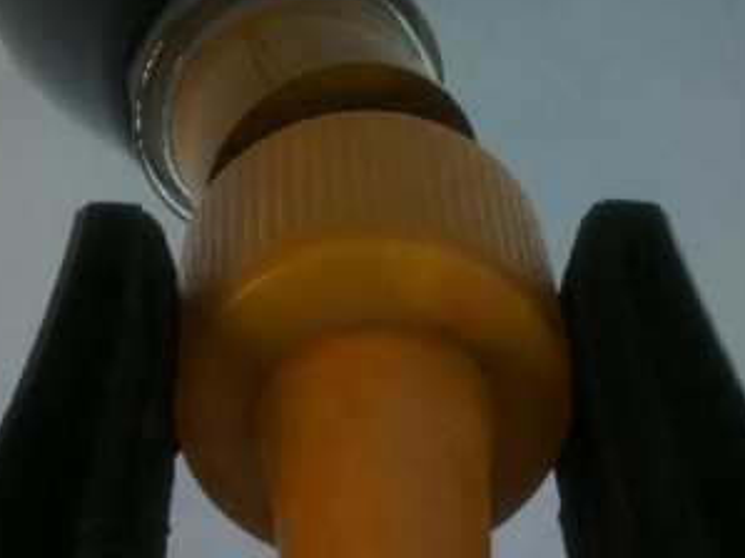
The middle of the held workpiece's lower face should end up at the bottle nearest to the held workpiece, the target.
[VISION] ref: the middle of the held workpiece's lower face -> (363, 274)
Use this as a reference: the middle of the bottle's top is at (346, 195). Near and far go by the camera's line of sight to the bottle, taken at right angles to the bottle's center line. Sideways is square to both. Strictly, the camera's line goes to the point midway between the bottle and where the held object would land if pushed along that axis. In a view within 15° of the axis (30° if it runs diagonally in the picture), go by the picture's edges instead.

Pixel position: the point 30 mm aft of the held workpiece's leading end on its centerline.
(381, 508)
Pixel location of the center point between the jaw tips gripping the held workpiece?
(372, 269)
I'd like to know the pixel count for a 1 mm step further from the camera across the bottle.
9.7
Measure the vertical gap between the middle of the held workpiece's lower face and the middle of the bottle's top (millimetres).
4.9 mm
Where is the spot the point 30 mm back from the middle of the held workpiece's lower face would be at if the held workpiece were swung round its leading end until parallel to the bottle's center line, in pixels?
(493, 501)
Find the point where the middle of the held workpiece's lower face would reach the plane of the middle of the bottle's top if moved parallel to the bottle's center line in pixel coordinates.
(347, 246)
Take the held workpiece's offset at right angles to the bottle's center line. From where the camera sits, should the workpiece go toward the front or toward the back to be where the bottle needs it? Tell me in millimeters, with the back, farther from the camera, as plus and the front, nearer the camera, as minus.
-4.6 mm
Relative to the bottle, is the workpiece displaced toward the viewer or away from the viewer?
Away from the viewer
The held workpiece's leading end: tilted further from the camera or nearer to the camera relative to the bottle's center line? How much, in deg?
further, 7.5 degrees
